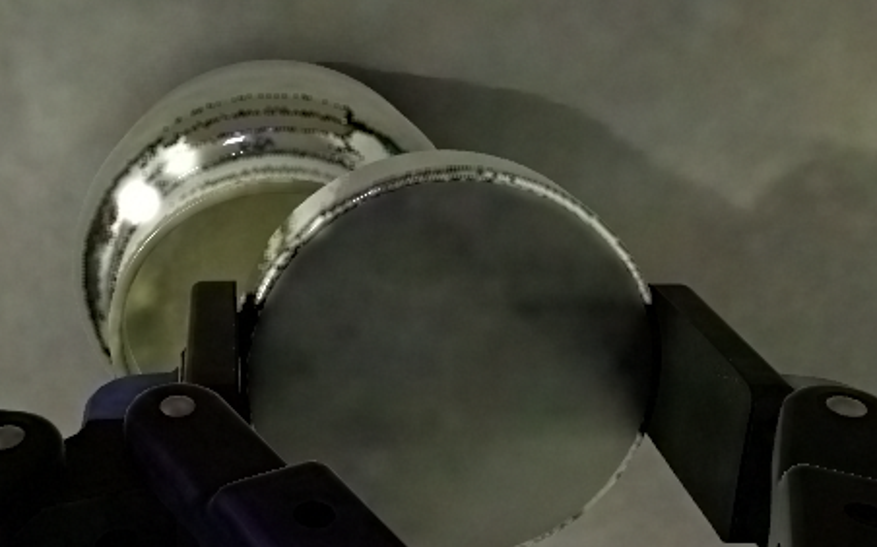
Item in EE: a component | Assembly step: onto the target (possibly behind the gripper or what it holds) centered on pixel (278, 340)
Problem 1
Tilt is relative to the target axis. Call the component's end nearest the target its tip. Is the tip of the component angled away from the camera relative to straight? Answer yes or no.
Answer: yes

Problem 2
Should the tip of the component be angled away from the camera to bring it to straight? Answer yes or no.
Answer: no

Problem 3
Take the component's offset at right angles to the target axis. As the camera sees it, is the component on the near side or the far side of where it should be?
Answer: the near side

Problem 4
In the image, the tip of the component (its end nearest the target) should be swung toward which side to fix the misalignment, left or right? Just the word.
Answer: right

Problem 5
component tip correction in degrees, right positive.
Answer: 2

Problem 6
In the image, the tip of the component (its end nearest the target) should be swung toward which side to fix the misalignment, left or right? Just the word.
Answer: right

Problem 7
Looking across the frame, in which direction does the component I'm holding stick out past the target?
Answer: To the right.
